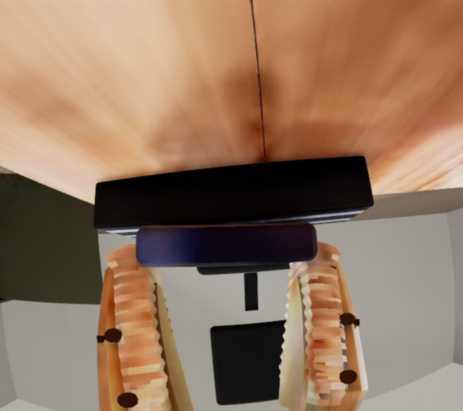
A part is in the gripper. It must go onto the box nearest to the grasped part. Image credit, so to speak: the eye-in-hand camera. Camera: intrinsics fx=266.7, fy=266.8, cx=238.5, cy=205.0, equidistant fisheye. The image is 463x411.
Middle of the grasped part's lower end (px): (224, 231)
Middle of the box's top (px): (230, 227)
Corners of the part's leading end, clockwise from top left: (137, 224), (314, 220), (283, 234), (160, 237)
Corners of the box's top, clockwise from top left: (92, 229), (375, 206), (347, 222), (133, 238)
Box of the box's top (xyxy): [92, 206, 375, 238]
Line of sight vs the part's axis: 83°
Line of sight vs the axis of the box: 82°
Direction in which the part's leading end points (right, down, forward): [-0.04, -0.98, 0.22]
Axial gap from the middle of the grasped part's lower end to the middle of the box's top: 6.1 mm
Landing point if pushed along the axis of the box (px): (224, 219)
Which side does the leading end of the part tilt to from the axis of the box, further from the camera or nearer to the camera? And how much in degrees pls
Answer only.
0°
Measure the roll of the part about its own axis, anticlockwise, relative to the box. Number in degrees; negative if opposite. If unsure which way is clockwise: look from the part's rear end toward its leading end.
-12
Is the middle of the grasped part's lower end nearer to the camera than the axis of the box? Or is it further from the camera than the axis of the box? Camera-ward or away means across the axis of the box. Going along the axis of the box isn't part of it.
Nearer
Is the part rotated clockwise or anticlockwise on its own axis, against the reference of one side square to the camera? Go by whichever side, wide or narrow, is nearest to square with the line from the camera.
Clockwise
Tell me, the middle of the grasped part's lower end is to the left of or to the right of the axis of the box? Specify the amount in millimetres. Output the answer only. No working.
Left, 3.6 mm
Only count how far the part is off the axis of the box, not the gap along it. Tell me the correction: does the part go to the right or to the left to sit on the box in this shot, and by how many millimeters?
To the right, 3.6 millimeters
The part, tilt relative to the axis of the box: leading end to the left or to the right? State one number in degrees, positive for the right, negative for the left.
1
